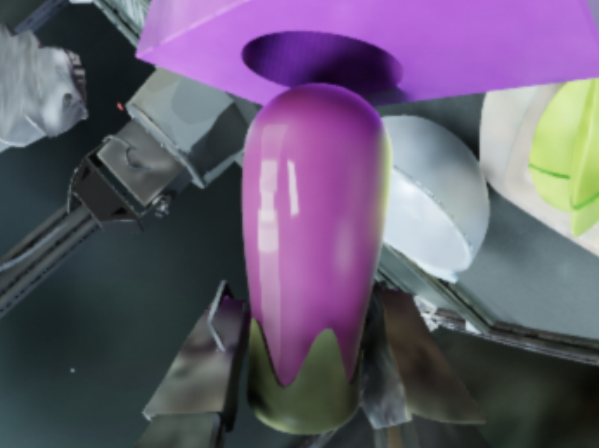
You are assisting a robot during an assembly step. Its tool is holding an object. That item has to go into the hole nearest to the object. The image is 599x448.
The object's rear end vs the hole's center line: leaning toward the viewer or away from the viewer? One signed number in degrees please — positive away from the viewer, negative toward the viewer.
0
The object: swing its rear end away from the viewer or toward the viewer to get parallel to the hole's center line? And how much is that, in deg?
0°
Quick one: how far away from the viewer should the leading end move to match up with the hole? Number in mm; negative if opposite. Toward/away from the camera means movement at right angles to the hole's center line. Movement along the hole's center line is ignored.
-4.4
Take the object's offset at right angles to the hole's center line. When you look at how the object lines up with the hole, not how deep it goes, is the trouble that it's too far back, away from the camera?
Yes
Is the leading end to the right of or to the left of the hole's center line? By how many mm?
Right, 0.5 mm
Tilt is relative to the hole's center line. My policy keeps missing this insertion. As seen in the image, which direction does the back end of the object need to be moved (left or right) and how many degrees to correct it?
Left, 4 degrees
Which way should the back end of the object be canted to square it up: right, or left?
It should be canted left.
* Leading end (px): [321, 87]
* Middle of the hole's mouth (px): [322, 68]
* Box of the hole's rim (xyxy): [241, 30, 403, 95]
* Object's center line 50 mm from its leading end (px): [308, 321]
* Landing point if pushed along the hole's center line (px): [323, 75]
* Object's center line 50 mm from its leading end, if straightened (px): [291, 319]
